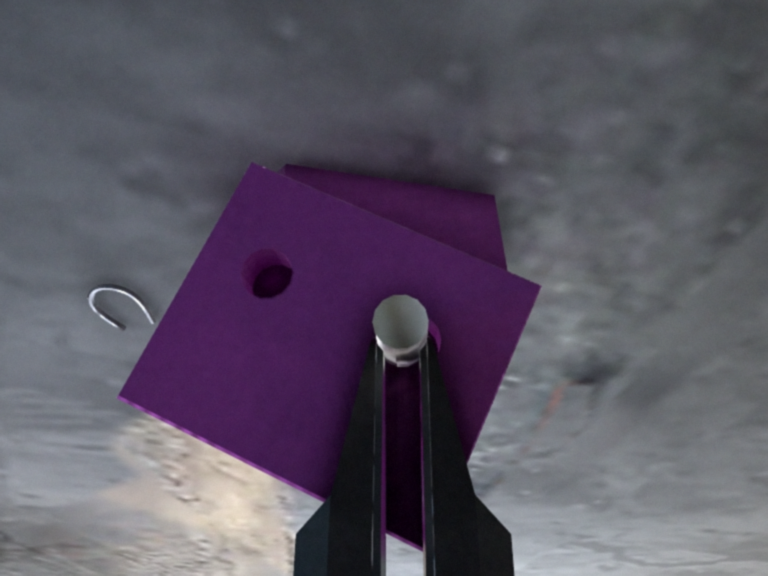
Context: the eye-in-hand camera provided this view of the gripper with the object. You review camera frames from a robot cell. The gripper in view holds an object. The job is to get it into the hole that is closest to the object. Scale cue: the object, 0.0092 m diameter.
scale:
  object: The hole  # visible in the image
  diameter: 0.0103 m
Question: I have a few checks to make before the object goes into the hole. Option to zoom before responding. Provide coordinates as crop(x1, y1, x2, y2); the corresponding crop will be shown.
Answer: crop(340, 280, 490, 430)
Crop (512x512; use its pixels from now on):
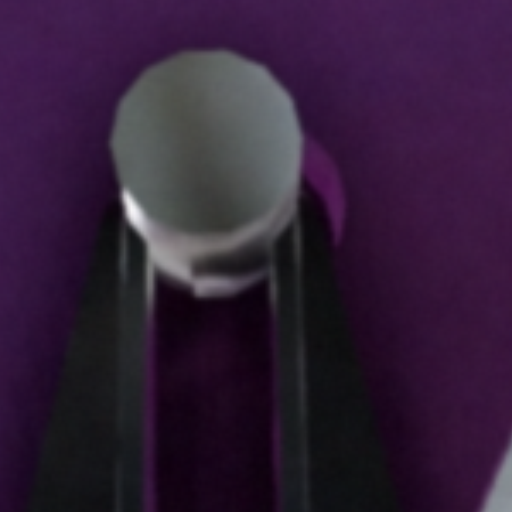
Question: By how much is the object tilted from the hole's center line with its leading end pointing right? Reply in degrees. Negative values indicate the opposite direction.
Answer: 1.1
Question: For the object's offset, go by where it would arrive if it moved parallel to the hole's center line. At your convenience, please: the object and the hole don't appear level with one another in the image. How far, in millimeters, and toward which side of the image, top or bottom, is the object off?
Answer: Toward the bottom, 1 mm
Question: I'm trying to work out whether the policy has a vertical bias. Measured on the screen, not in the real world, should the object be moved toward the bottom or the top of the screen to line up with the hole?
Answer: Top
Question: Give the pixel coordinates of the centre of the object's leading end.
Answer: [212, 214]
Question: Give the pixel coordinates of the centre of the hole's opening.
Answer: [252, 204]
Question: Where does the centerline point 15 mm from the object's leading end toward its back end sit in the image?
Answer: [207, 153]
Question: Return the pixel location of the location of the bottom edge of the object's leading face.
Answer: [213, 297]
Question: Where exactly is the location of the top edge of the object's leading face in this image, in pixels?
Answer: [211, 133]
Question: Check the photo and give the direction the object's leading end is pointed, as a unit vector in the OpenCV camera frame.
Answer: [0.04, 0.28, 0.96]
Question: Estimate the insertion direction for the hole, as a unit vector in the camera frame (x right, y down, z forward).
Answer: [0.03, 0.27, 0.96]
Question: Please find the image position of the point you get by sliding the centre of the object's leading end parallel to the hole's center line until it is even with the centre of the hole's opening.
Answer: [212, 220]
